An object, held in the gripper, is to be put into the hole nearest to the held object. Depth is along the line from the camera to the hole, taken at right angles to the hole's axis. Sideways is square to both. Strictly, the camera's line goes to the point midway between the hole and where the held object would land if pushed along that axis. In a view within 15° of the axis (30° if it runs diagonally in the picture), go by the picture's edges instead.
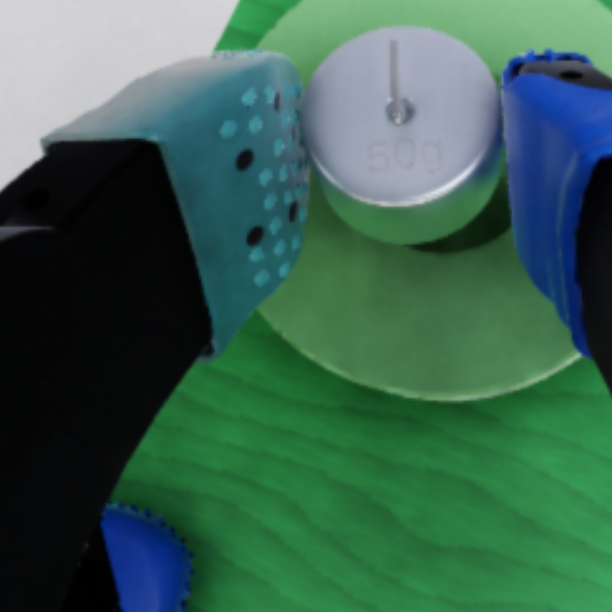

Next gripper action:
Swing the object's top 3 degrees left and 7 degrees closer to the camera, pivoting on its leading end. Move the object 4.6 mm right and 2.0 mm farther from the camera. Then slide it straight in.
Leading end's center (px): (411, 158)
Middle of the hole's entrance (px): (445, 154)
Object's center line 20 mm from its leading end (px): (395, 90)
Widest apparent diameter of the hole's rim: 200 px
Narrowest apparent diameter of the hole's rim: 190 px
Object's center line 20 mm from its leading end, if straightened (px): (391, 112)
